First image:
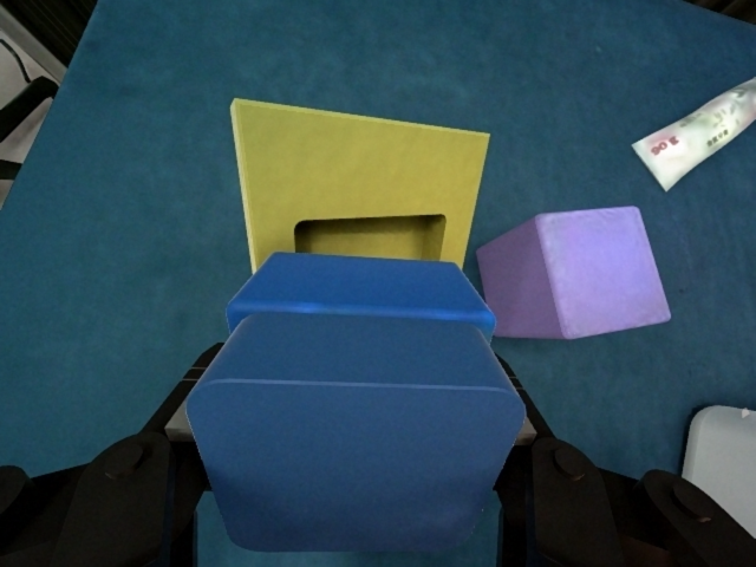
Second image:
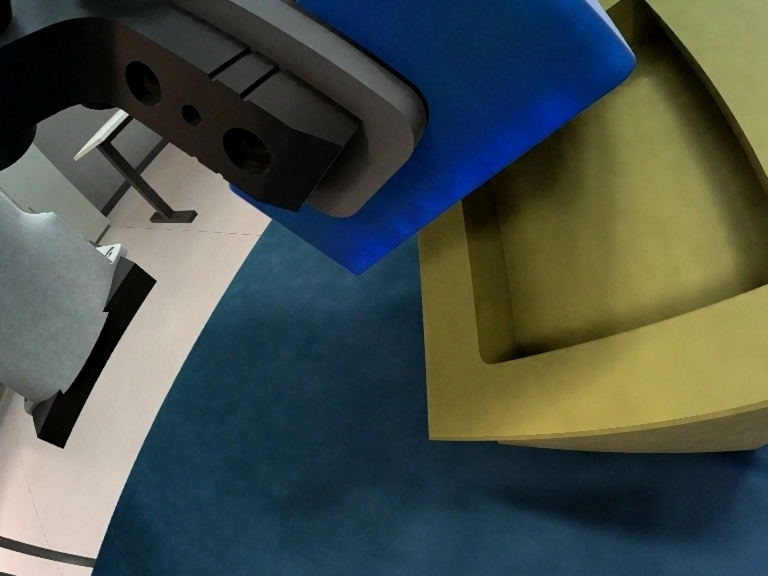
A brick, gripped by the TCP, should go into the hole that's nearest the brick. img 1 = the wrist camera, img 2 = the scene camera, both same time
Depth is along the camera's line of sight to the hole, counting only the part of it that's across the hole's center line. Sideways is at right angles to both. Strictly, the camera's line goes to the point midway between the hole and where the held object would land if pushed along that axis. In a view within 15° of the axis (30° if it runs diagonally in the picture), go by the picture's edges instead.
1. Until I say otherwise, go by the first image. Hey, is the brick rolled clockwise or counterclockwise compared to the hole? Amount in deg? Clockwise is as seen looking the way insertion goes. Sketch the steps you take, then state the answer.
Across its leading end, its midline runs from (276, 331) to (443, 338)
Matched to the hole, that would run from (276, 331) to (443, 337)
So it's rolled about 0°
Answer: 0°
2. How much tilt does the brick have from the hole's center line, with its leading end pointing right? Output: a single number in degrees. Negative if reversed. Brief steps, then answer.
Leading end at (361, 334)
50 mm back along its center line: (357, 475)
If it were straight, that would be at (450, 449)
The difference has a component of 82.0 px left
At about 4.52 px/mm, that's 82.0 / 4.52 = 18.1 mm
Its rear end leans asin(18.1 / 50) = 21° that way, so its leading end points right
Answer: 21
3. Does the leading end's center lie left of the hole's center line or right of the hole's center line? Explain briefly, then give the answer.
Leading end at (361, 334), hole at (375, 293)
Gap along the axis ≈ 14.9 mm
Pushed straight in, it lands at (346, 315)
Its miss has a component of 36.1 px left
Scale that way ≈ 2.35 px/mm
Offset = 36.1 / 2.35 = 15.4 mm
Answer: Left
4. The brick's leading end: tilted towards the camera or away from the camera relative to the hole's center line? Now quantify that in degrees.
15° away
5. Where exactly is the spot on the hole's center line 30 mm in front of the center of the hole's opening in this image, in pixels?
(415, 330)
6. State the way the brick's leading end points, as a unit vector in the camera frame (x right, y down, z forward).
[-0.03, -0.45, 0.89]
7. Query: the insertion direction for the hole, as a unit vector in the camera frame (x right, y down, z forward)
[-0.47, -0.40, 0.79]
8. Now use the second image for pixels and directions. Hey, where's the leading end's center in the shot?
(485, 109)
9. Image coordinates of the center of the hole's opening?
(575, 168)
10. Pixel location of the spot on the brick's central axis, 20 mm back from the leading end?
(407, 46)
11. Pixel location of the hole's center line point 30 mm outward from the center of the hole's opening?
(466, 97)
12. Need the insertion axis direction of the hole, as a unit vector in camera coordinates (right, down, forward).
[0.85, 0.16, 0.50]
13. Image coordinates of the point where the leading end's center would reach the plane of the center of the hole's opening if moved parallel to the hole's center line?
(531, 138)
